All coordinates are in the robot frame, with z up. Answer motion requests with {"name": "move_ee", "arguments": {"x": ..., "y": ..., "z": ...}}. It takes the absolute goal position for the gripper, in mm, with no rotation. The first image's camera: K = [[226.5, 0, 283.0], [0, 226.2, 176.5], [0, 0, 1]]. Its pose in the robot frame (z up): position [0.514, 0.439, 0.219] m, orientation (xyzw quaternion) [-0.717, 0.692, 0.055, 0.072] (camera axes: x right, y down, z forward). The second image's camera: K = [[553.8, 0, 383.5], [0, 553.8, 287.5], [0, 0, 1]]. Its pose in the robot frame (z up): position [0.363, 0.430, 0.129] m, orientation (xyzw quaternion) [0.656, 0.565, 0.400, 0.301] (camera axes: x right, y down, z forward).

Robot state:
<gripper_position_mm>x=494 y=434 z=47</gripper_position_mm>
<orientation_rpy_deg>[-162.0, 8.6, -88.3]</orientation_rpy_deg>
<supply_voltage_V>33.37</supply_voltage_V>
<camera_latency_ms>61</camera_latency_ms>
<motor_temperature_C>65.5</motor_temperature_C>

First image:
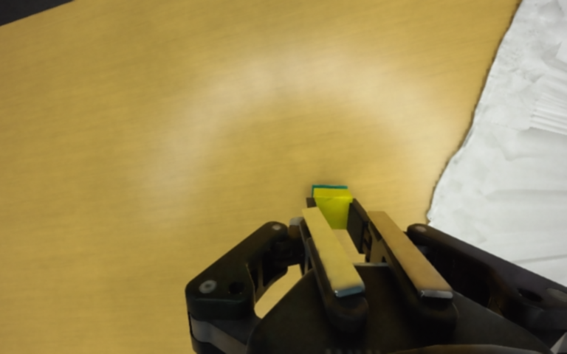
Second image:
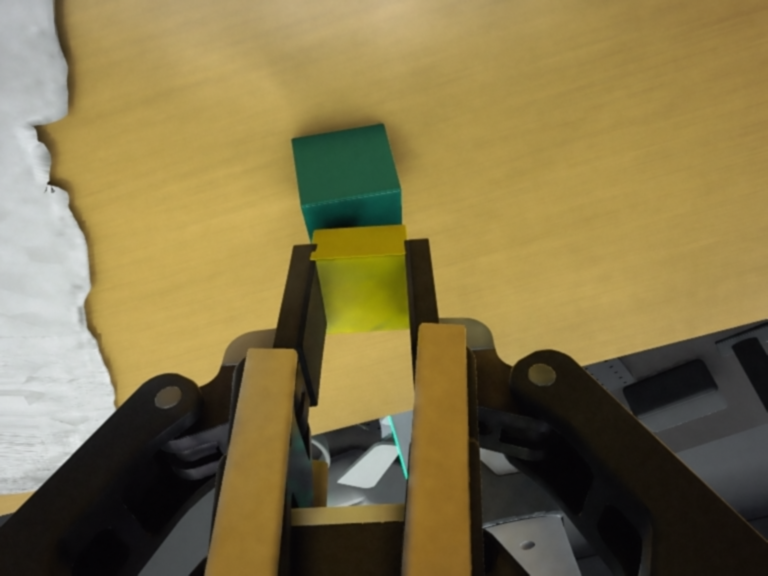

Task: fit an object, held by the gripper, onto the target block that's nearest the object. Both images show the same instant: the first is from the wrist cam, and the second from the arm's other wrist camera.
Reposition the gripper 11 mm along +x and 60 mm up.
{"name": "move_ee", "arguments": {"x": 505, "y": 434, "z": 107}}
